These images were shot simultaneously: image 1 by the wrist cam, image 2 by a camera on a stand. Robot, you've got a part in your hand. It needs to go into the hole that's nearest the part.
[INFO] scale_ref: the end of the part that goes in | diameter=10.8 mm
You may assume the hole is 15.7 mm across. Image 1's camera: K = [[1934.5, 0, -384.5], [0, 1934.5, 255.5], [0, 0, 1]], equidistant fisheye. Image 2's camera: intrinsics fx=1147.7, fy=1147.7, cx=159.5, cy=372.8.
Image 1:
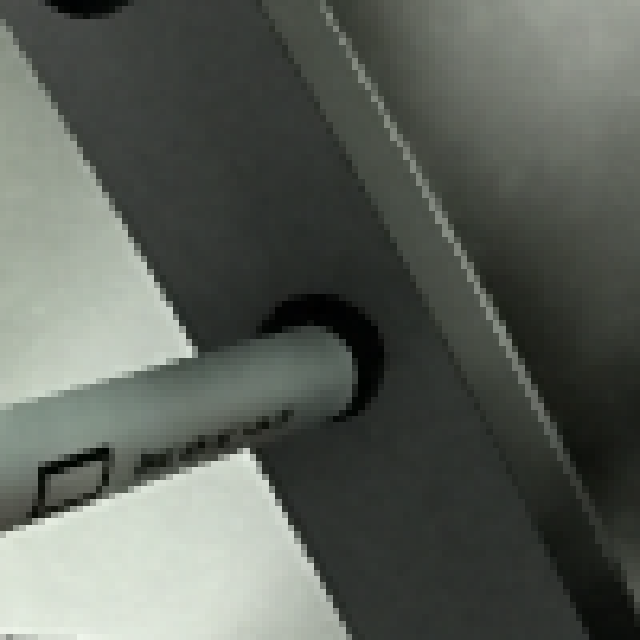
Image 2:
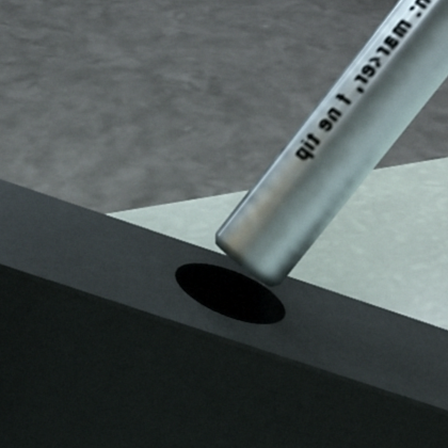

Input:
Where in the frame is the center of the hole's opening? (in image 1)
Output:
(318, 360)
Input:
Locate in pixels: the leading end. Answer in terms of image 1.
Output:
(317, 372)
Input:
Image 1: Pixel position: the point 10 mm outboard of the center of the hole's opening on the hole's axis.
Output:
(305, 393)
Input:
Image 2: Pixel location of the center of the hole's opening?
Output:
(230, 292)
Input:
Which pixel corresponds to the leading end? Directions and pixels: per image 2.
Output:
(242, 265)
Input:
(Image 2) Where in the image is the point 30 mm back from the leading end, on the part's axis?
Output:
(391, 77)
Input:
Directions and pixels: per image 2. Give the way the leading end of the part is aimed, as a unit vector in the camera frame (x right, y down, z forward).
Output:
[-0.61, 0.77, 0.18]
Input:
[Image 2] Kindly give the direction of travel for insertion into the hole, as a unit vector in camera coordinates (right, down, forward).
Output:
[-0.33, 0.83, 0.46]
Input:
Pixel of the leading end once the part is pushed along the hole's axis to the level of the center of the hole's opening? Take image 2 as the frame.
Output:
(230, 294)
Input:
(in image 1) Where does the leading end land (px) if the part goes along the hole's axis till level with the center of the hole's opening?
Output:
(323, 357)
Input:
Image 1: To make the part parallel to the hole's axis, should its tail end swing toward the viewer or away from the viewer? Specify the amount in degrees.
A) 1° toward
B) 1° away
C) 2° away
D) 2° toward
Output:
C
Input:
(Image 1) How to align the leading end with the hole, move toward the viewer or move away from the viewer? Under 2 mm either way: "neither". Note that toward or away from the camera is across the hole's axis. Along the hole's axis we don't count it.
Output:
neither
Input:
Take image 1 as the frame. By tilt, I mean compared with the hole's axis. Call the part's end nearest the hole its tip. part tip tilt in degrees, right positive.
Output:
23
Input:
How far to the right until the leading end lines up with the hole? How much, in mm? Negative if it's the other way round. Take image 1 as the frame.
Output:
0
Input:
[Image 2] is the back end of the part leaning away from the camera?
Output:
yes
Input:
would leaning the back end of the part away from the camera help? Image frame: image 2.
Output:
no
